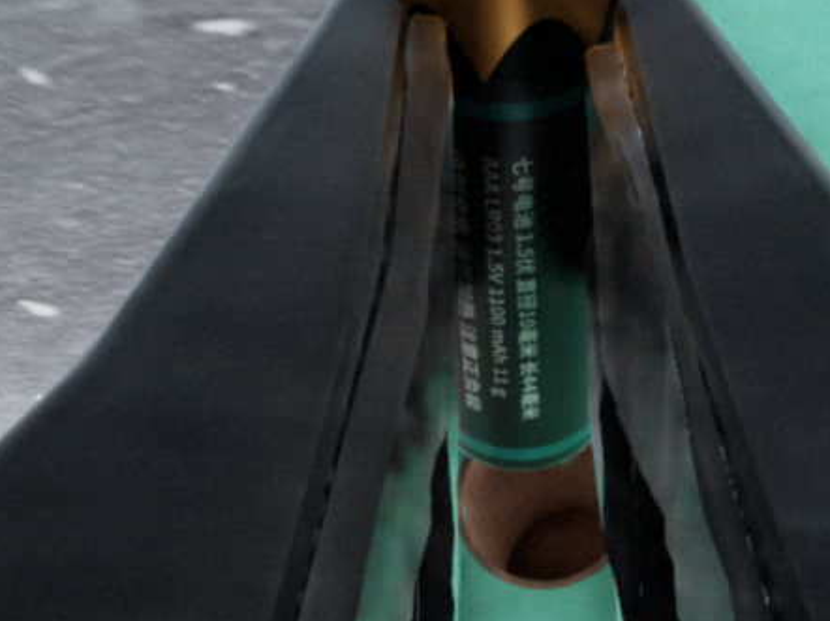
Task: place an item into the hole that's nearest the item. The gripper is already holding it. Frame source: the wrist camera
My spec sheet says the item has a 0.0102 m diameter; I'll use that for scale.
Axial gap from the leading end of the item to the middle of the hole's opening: 11.1 mm
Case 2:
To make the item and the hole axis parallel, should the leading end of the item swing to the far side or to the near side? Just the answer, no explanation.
Far side
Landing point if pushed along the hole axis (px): (545, 465)
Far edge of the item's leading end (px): (494, 338)
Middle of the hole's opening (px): (545, 495)
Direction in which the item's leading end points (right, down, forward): [0.02, 0.72, 0.69]
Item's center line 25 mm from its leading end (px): (511, 98)
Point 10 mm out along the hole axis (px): (524, 442)
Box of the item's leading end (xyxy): [435, 334, 609, 478]
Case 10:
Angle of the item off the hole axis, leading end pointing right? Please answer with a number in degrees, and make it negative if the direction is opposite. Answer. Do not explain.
-10.7
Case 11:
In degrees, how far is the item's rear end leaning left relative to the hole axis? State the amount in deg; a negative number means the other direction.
-10.7
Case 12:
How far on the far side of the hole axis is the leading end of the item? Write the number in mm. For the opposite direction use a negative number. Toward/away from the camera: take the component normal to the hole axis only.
1.8
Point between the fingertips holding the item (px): (512, 119)
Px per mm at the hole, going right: 15.8
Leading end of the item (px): (522, 403)
